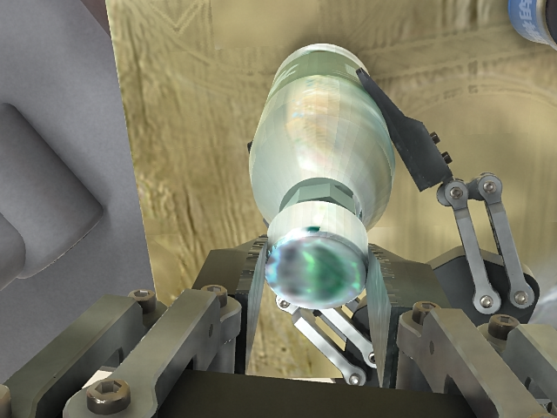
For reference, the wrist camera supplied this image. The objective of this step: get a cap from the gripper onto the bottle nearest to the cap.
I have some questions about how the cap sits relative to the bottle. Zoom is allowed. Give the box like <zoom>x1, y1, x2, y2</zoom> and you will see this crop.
<zoom>250, 130, 420, 300</zoom>
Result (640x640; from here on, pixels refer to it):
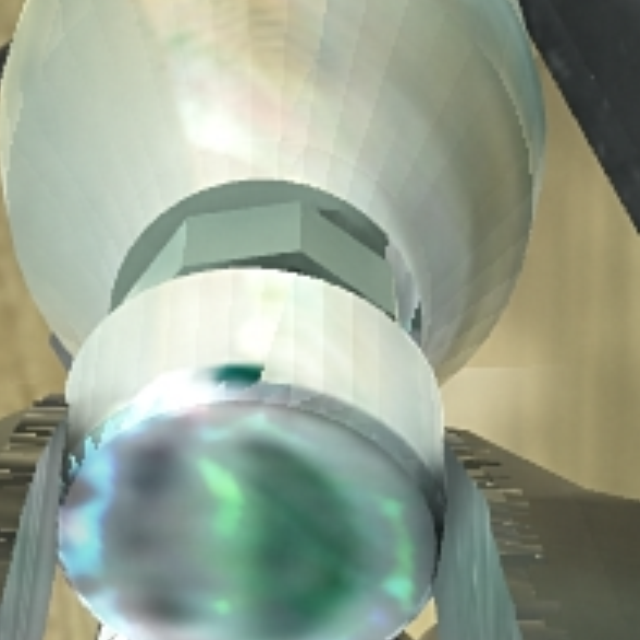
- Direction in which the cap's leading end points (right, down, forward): [0.08, -0.62, 0.78]

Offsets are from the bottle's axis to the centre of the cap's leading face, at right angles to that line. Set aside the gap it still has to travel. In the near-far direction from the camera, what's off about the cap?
It's too near the camera.

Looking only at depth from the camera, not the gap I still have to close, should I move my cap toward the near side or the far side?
Toward the far side.
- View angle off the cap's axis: 41.4 degrees
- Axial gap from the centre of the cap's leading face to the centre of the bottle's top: 9.2 mm
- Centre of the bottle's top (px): [262, 388]
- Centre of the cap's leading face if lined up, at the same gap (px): [260, 438]

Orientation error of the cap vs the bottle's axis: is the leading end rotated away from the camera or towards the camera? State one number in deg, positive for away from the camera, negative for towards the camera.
-15.3

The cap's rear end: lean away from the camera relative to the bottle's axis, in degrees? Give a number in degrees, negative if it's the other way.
15.3
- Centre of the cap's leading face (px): [252, 416]
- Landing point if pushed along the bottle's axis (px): [255, 367]
